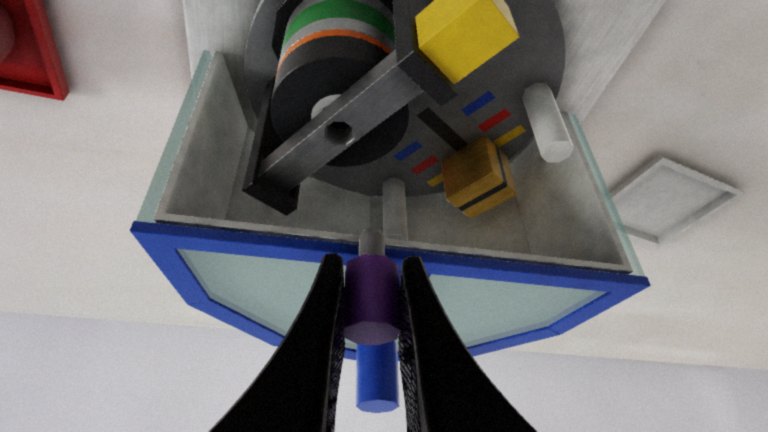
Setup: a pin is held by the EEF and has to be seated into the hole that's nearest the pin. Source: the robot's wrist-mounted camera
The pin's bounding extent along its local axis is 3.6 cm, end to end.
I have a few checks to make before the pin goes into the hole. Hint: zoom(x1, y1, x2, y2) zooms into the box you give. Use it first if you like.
zoom(210, 70, 500, 360)
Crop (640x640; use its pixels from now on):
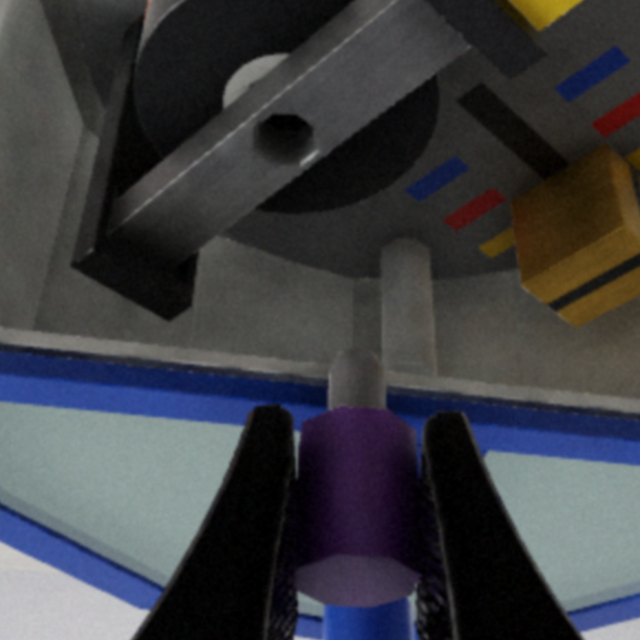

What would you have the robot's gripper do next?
Shift the pin 12.1 mm to the left and 9.9 mm nearer to the camera. Then slide it straight in.

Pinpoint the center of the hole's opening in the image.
(285,140)

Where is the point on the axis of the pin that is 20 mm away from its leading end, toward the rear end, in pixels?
(356,473)

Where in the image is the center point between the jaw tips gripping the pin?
(356,467)

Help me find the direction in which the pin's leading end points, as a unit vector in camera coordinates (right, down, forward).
[-0.01, -0.79, 0.61]

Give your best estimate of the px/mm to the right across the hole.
6.1

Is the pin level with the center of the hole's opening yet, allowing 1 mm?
No

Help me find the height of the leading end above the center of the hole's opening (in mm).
36.7

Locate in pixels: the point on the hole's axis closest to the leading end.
(275,312)
